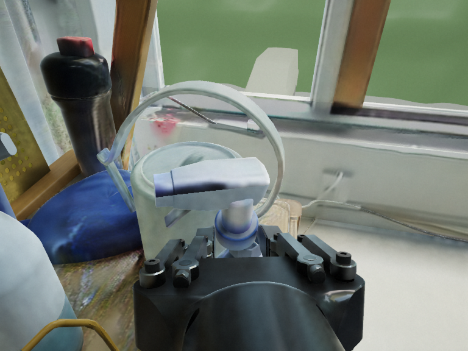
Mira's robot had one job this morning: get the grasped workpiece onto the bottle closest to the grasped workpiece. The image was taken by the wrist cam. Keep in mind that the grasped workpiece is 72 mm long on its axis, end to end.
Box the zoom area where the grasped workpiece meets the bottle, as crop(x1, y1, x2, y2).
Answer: crop(150, 120, 320, 290)
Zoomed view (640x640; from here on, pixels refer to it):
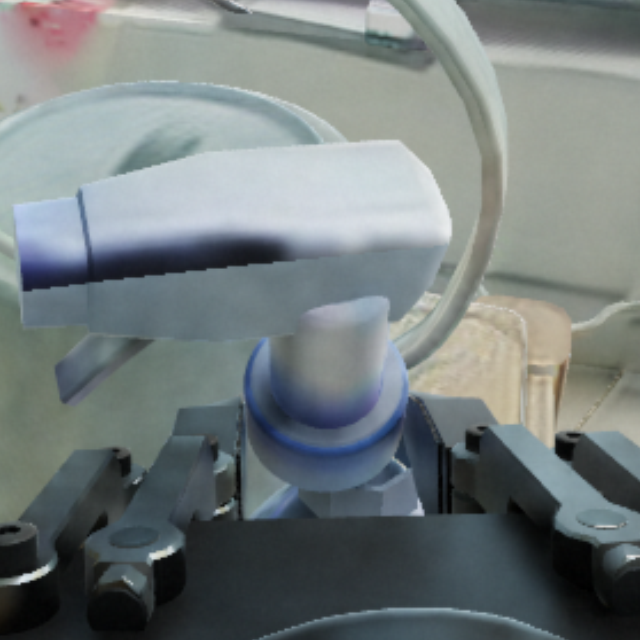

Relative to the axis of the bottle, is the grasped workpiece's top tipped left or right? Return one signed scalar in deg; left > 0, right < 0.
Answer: -1

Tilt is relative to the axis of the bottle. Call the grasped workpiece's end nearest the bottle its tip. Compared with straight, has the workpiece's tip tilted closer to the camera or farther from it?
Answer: Farther from the camera.

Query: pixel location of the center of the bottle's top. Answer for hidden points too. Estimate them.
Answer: (361, 443)

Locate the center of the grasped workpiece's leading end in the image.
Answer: (324, 418)

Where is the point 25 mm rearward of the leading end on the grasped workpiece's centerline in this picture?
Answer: (327, 353)

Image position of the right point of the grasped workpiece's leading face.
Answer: (403, 423)

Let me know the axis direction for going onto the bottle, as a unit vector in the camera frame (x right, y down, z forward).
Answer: [-0.02, 0.84, 0.55]

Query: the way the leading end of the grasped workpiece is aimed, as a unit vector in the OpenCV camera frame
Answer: [-0.02, 0.63, 0.77]

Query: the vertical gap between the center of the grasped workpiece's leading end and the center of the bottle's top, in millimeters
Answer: 7

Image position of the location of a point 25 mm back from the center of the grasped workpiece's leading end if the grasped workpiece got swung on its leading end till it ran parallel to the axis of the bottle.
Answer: (327, 323)

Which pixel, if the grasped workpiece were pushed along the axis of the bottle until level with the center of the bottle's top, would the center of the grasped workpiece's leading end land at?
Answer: (323, 442)
